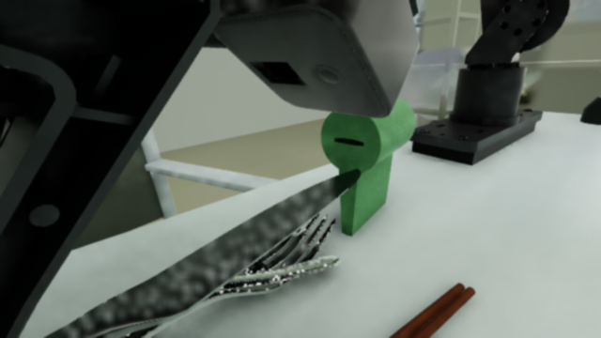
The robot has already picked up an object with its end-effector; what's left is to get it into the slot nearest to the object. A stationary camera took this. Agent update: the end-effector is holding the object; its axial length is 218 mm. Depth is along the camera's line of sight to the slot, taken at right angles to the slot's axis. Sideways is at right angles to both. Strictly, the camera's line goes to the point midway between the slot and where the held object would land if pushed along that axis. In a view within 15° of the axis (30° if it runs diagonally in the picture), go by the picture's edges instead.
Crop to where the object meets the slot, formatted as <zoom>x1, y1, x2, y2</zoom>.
<zoom>290, 70, 460, 240</zoom>
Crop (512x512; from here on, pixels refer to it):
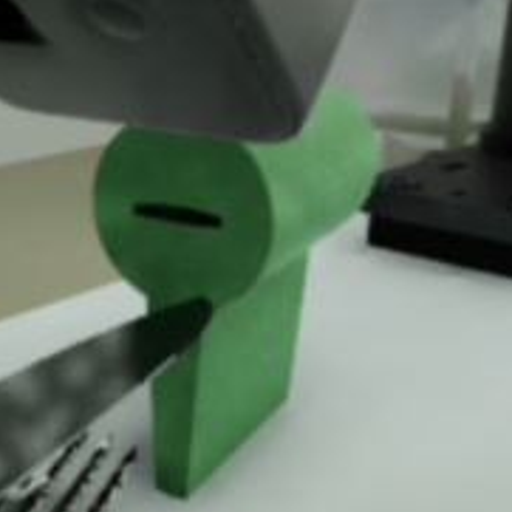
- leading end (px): (207, 299)
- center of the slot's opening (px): (175, 214)
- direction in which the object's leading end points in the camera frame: [0.65, -0.32, 0.69]
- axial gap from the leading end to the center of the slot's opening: 10 mm
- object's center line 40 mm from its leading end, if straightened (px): (58, 398)
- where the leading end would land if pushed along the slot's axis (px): (235, 280)
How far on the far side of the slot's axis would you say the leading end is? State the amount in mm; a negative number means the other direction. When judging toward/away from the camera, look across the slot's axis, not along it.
-4
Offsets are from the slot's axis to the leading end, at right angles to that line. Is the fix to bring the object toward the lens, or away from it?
Away from the lens, 4 mm.
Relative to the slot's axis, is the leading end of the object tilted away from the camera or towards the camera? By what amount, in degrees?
towards, 2°
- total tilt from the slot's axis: 2°
